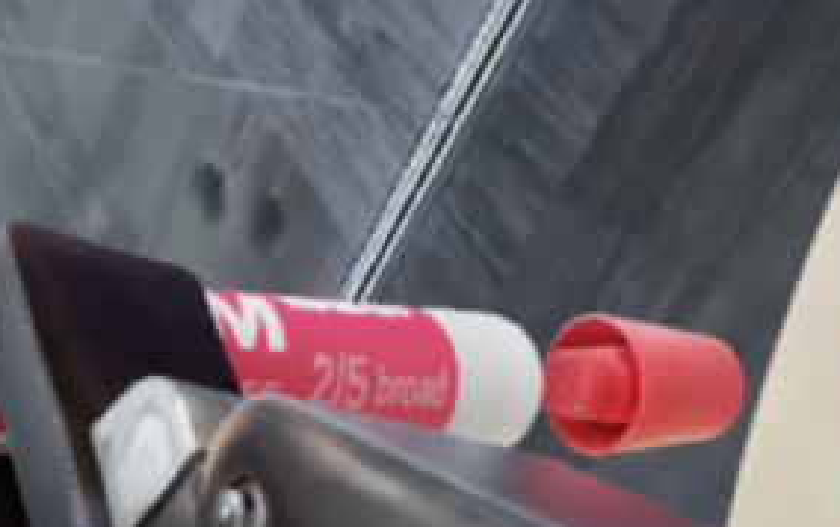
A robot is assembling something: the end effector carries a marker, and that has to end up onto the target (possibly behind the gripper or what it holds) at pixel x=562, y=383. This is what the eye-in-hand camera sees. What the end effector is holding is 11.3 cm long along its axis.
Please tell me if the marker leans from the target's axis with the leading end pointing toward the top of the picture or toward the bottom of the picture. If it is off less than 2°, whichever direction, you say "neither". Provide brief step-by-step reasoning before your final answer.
Leading end at (487, 384)
30 mm back along its center line: (331, 377)
If it were straight, that would be at (298, 378)
The difference has a component of 1.8 px toward the top of the picture
At about 8.56 px/mm, that's 1.8 / 8.56 = 0.2 mm
Its tail end leans asin(0.2 / 30) = 0° that way
Answer: neither

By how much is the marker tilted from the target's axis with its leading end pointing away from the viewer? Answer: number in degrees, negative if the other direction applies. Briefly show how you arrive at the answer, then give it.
Leading end at (487, 384)
30 mm back along its center line: (331, 377)
If it were straight, that would be at (298, 378)
The difference has a component of 28.9 px toward the viewer
At about 4.98 px/mm, that's 28.9 / 4.98 = 5.8 mm
Its tail end leans asin(5.8 / 30) = 11° that way, so its leading end points away from the viewer
Answer: 11

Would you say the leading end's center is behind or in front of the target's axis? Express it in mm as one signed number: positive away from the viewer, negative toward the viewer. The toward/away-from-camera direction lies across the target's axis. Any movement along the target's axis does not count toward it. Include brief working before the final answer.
Leading end at (487, 384), target at (562, 383)
Gap along the axis ≈ 10.1 mm
Pushed straight on, it lands at (544, 386)
Its miss has a component of 17.8 px away from the viewer
Scale that way ≈ 5.29 px/mm
Offset = 17.8 / 5.29 = 3.4 mm
Answer: 3.4
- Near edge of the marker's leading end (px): (545, 386)
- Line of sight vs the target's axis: 45°
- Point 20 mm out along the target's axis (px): (446, 380)
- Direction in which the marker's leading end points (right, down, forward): [0.66, 0.04, 0.75]
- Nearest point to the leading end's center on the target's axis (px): (505, 382)
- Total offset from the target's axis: 3.4 mm
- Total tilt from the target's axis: 11°
